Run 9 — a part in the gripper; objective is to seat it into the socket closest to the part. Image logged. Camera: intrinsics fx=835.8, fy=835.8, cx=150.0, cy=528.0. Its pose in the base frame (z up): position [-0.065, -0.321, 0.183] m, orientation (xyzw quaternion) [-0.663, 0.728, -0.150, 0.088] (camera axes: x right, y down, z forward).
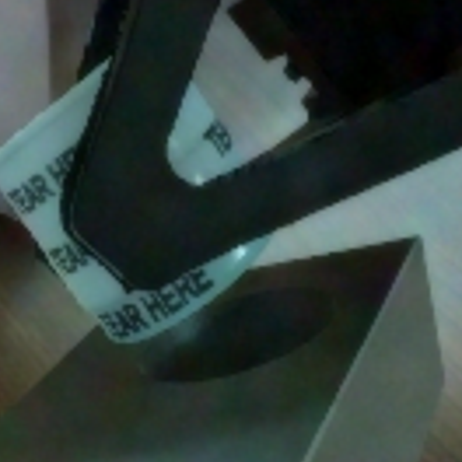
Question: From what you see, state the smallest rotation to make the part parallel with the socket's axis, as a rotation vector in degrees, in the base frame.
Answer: [13, -3, -10]
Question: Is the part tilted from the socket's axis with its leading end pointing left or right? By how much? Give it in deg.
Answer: Right, 16°
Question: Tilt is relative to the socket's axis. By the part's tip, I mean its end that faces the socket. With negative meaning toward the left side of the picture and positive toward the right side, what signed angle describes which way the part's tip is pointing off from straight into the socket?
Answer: +16°
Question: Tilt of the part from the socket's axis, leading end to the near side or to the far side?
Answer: Near side
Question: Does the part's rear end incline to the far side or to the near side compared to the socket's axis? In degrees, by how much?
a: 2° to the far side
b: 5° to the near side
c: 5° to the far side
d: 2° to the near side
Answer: a
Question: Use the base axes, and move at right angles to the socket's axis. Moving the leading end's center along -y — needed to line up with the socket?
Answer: Yes
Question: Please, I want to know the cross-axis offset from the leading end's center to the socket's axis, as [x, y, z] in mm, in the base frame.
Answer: [1.8, -4.0, 0.2]
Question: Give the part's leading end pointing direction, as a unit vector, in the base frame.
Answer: [-0.58, -0.56, -0.59]
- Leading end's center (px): (193, 282)
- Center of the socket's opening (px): (234, 332)
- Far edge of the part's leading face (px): (188, 259)
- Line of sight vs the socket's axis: 70°
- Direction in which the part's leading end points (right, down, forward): [0.58, 0.70, 0.42]
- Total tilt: 16°
